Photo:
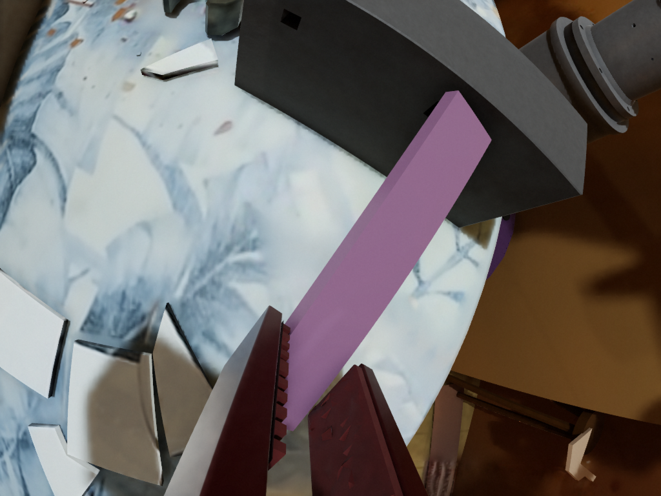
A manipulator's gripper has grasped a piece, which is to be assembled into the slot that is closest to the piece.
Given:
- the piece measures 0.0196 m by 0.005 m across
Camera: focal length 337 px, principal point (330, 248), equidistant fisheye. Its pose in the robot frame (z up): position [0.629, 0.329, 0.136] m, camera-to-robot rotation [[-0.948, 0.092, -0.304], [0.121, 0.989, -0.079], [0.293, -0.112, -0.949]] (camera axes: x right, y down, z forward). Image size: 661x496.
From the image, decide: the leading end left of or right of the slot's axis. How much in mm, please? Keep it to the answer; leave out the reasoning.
right, 2 mm

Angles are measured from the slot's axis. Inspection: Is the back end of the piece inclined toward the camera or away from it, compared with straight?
The back end is inclined 10° away from the camera.

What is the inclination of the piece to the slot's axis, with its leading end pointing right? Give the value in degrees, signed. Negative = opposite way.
10

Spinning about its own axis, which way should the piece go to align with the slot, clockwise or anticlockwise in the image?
It should go anticlockwise.

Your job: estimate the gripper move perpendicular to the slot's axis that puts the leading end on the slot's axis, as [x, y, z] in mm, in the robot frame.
[-3.5, 2.4, -14.2]

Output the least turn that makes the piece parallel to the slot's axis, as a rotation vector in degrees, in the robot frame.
[11, -7, 5]

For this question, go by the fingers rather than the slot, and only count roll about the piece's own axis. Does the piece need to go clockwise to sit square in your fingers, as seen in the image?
No

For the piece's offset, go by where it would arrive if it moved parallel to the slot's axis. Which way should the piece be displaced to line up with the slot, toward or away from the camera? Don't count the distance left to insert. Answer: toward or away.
away

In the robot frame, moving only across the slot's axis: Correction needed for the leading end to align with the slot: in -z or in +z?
-z

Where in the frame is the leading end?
(469, 116)

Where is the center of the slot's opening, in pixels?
(457, 128)

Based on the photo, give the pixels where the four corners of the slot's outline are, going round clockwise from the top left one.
(423, 113), (437, 100), (491, 144), (474, 153)

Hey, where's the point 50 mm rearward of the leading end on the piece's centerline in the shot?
(375, 261)

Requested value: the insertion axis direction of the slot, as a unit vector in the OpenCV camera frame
[0.45, -0.86, 0.24]

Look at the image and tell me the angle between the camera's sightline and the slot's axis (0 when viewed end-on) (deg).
49 deg

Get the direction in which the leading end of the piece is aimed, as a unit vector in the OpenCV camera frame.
[0.57, -0.82, 0.04]

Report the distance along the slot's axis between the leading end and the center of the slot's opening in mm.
7 mm

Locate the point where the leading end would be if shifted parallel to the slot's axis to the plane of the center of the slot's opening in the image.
(474, 101)

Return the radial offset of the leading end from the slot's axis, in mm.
15 mm
